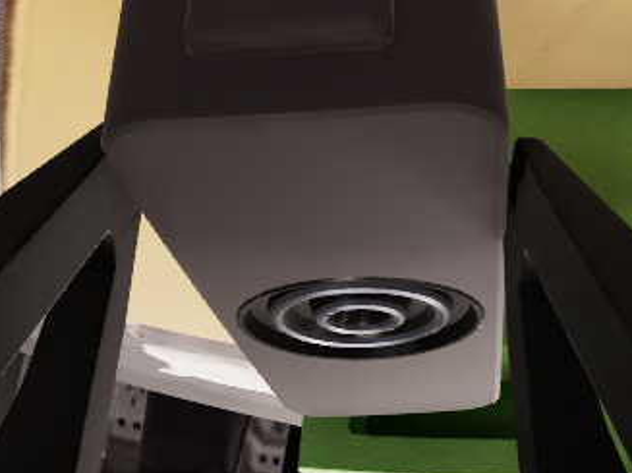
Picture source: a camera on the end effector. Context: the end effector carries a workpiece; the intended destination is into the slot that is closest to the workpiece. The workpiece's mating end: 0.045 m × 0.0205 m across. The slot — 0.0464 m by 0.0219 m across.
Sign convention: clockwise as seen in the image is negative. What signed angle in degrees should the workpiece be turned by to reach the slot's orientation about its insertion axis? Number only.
-6
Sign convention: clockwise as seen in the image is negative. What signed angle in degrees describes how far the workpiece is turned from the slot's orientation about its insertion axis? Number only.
6
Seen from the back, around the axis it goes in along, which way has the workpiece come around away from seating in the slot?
Counterclockwise
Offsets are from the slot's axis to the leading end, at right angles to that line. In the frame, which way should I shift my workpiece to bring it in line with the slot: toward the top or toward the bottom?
bottom
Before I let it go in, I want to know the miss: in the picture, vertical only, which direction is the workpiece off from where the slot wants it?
Up
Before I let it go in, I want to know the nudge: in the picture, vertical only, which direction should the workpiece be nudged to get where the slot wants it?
Down
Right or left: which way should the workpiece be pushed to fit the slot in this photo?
It should be pushed to the right.
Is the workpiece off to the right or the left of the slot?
It's off to the left.
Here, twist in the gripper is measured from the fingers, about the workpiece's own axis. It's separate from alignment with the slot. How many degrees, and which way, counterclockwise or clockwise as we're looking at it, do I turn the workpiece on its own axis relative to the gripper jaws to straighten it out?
3 degrees clockwise
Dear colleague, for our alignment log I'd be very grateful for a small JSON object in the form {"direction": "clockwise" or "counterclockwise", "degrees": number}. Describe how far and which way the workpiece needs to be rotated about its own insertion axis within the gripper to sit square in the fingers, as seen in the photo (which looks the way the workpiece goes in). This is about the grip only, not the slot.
{"direction": "clockwise", "degrees": 3}
